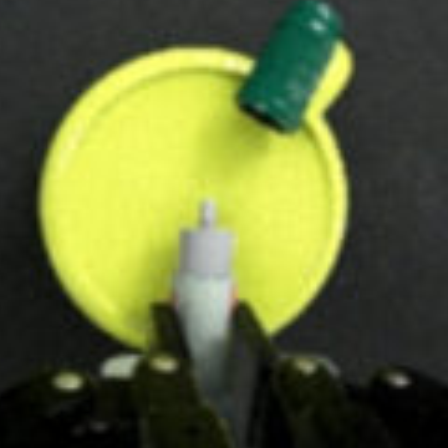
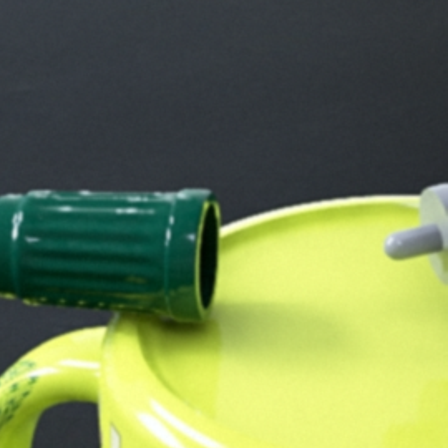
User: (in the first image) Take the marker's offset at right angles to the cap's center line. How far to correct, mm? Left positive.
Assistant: -2 mm
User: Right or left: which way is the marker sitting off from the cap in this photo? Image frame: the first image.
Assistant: left
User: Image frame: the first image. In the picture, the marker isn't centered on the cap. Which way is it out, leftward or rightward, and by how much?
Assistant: Leftward, 2 mm
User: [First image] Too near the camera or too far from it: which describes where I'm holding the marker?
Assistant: Too near the camera.
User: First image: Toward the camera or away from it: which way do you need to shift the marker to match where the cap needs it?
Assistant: Away
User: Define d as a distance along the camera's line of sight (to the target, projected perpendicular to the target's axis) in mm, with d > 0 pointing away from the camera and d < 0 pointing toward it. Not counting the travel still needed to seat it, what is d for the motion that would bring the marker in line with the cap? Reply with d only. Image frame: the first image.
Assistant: 5
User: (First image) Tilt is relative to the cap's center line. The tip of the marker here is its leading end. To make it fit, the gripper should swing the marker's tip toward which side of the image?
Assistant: Right
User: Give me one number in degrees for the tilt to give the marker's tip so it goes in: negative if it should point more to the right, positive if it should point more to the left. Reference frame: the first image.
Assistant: -27°
